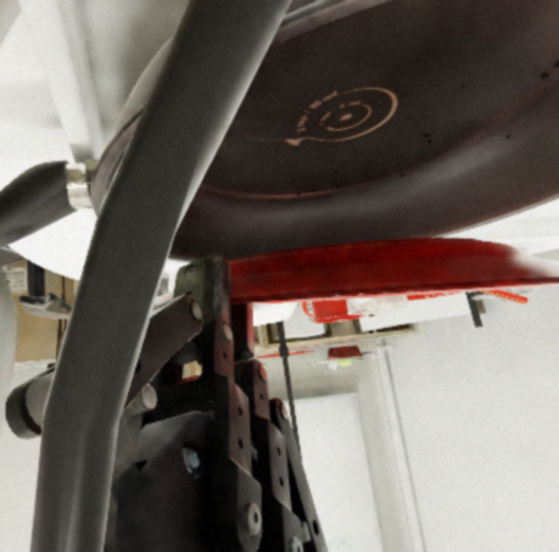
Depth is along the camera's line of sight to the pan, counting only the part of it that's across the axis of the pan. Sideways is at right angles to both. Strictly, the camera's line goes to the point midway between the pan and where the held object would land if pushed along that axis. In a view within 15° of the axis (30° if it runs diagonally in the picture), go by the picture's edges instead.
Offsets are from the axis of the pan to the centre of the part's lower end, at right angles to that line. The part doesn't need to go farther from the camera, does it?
No, it doesn't.
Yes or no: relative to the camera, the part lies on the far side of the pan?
Yes
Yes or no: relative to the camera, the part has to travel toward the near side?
Yes
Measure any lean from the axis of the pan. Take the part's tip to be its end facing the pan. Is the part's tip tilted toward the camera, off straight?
Yes.
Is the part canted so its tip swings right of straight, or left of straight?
Right
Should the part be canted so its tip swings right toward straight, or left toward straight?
Left
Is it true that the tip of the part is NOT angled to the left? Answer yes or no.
yes
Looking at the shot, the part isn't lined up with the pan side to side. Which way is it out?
Left
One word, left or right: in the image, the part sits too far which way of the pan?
left
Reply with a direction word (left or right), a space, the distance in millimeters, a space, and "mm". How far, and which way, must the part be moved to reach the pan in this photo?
right 18.1 mm
